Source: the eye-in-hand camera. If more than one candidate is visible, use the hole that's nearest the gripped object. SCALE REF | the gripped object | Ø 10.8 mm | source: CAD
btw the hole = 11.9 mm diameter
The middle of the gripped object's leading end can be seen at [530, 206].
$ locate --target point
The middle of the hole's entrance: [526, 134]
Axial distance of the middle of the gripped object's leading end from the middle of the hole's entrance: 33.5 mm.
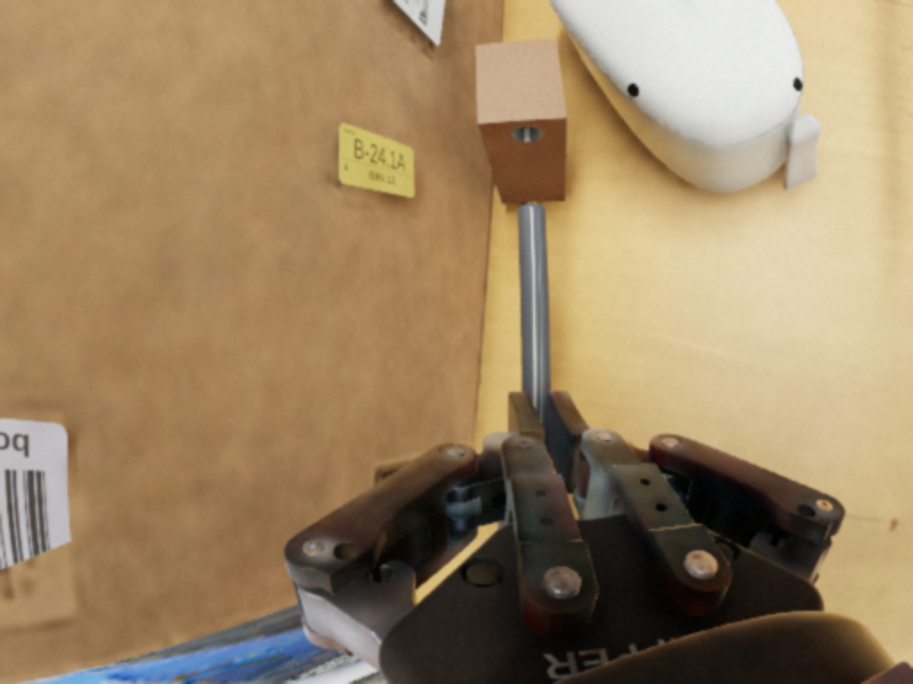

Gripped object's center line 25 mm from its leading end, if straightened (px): [533, 268]

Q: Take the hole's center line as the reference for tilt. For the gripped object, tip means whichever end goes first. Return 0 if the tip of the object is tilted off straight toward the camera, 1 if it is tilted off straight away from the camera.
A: 0
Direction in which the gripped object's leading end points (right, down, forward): [-0.01, -1.00, 0.09]
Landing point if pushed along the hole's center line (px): [526, 134]
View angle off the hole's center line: 58°
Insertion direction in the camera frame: [0.00, -0.99, 0.12]
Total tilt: 2°
